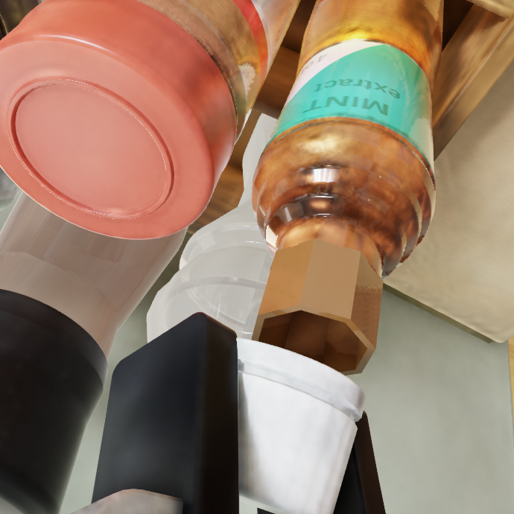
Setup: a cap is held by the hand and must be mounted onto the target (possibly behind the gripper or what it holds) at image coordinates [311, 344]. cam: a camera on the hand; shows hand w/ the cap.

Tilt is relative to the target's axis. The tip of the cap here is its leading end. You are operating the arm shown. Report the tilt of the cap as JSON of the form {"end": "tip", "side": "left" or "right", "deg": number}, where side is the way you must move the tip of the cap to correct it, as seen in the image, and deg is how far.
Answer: {"end": "tip", "side": "left", "deg": 4}
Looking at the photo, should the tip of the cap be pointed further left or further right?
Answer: It should be pointed further left.
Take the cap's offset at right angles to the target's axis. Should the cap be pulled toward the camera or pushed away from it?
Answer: pushed
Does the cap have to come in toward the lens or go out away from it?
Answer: out
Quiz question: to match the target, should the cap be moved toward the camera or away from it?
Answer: Away from it
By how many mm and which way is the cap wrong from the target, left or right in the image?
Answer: 4.7 mm left
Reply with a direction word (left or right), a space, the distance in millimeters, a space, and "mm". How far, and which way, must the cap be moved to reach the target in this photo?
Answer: right 4.7 mm
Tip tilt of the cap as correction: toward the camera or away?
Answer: As correction, the tip should be tilted 16° away from the camera.
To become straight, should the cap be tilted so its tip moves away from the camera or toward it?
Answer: It should be tilted so its tip moves away from the camera.
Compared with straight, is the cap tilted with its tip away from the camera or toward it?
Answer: It's tilted with its tip toward the camera.
